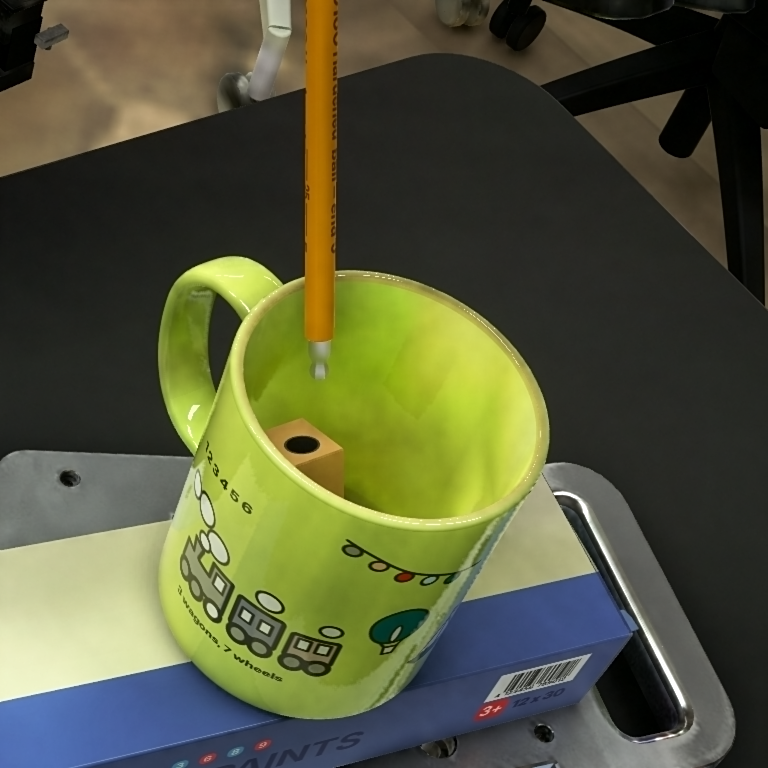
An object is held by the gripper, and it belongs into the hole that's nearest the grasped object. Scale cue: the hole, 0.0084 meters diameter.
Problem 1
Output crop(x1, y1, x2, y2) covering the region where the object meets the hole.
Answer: crop(210, 260, 440, 490)
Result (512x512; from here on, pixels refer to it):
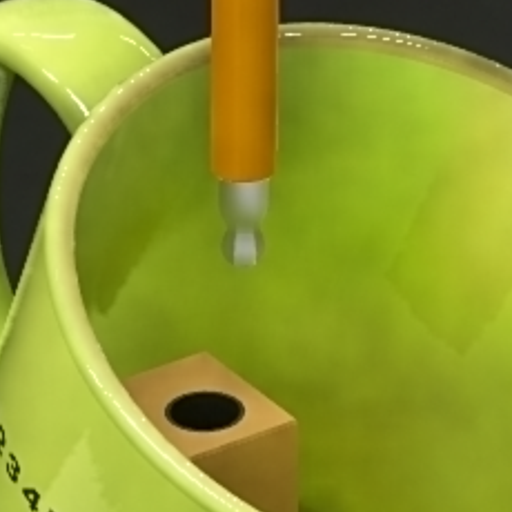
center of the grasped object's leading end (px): (243, 262)
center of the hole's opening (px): (204, 411)
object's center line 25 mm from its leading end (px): (244, 58)
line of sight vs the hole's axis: 59 degrees
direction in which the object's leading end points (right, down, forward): [-0.02, 0.92, 0.39]
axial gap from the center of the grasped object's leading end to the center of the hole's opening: 21.1 mm
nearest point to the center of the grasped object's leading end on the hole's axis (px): (201, 255)
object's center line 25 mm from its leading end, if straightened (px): (240, 67)
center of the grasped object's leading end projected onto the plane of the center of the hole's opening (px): (245, 418)
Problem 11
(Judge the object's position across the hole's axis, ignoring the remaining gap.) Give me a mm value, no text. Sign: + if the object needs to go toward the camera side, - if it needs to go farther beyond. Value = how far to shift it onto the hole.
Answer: -1.8
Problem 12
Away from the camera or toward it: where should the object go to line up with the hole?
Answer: Away from it
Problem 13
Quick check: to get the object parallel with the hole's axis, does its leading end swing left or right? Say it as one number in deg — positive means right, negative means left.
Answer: 1
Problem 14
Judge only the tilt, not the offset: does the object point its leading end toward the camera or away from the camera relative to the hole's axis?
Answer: toward
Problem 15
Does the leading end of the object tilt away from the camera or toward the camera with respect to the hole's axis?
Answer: toward
